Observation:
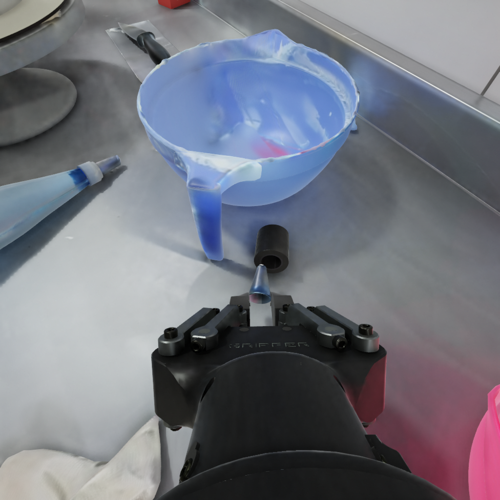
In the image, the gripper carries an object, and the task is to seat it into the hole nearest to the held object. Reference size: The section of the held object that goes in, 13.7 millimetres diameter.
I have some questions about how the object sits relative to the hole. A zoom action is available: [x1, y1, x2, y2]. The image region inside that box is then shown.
[220, 210, 320, 310]
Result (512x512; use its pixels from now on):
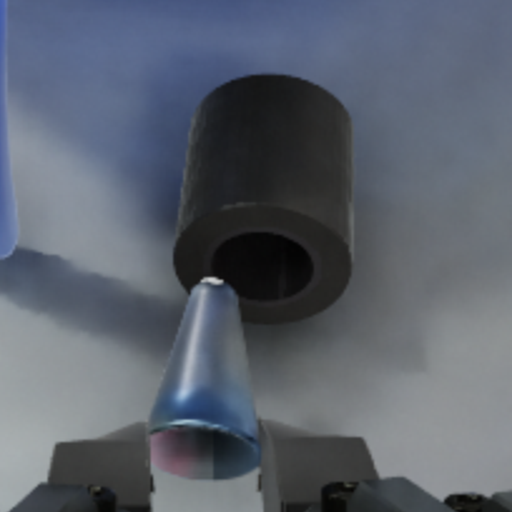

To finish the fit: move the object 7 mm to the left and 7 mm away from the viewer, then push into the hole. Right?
No. That move goes the wrong way. Tilt the object's rear end 8° toward the viewer, pivoting on its leading end. Move the object 7 mm to the right and 7 mm away from the viewer. Then push it straight in.
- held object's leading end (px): (215,282)
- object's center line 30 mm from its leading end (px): (200,449)
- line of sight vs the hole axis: 48°
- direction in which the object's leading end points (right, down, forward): [0.09, -0.80, 0.59]
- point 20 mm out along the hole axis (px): (255,359)
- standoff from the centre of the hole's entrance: 11 mm
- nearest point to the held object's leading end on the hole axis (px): (258,314)
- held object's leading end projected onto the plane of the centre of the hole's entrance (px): (220,235)
